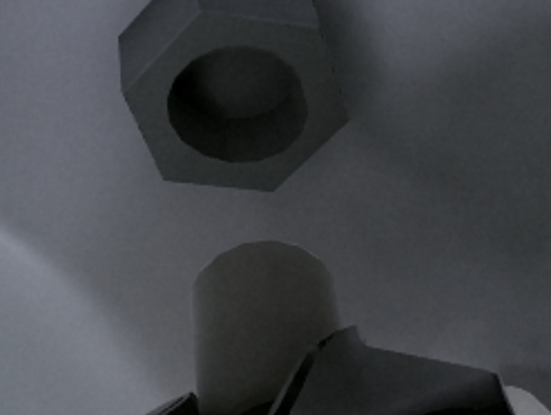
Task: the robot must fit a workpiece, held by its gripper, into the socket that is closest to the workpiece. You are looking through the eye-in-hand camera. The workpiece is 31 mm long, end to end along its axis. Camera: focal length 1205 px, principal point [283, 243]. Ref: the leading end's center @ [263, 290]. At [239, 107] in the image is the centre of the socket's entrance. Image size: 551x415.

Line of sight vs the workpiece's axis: 43.9 degrees
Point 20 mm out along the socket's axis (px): [251, 176]
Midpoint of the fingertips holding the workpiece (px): [288, 407]
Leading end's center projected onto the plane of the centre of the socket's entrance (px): [241, 163]
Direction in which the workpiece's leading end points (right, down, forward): [-0.13, -0.65, 0.74]
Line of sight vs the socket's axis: 34.4 degrees
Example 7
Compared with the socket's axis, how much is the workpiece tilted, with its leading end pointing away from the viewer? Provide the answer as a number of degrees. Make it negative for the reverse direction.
-0.7
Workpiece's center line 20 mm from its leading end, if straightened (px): [280, 380]
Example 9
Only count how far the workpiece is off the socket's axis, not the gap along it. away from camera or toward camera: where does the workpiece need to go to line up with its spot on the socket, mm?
toward camera, 12 mm
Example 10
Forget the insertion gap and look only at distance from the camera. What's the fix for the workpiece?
Move it toward the camera.
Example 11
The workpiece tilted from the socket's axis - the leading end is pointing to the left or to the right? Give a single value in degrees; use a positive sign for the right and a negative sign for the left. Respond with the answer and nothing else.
0.0
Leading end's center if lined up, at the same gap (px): [262, 232]
